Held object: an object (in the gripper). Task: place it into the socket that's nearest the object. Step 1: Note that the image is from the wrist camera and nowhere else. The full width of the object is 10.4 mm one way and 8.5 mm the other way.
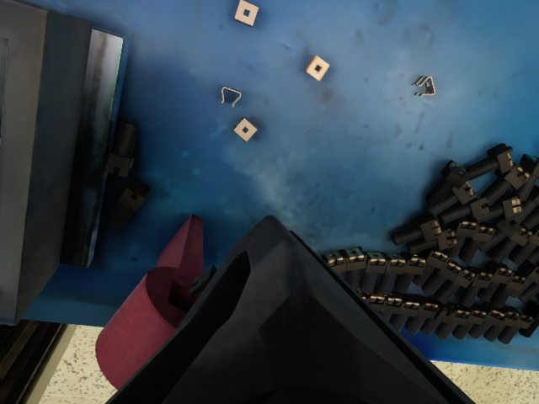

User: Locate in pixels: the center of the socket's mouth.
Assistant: (189, 301)

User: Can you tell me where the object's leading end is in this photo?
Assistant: (203, 299)

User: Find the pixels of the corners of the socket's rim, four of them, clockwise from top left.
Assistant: (172, 279), (208, 300), (207, 324), (167, 302)

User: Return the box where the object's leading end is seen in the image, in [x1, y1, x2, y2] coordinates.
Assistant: [187, 280, 218, 319]

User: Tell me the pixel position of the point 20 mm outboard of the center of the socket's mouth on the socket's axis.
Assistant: (229, 253)

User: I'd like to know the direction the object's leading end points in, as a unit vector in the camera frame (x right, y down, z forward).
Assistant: [-0.74, 0.64, 0.22]

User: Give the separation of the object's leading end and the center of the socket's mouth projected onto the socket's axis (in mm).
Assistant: 5

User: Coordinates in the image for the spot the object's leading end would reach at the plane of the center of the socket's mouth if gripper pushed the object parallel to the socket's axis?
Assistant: (193, 311)

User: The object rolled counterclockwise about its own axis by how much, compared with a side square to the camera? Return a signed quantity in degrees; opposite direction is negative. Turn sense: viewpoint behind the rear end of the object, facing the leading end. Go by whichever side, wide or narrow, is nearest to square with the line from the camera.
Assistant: 19

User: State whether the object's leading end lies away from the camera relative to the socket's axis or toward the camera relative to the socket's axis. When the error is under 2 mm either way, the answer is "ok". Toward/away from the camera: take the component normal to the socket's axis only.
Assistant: Toward

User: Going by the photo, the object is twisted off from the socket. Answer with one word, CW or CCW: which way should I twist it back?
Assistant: CCW

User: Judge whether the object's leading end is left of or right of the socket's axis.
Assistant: Right

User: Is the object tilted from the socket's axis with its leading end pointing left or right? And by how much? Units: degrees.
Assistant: 9° left

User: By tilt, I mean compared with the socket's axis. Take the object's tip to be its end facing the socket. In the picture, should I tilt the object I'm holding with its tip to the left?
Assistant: No
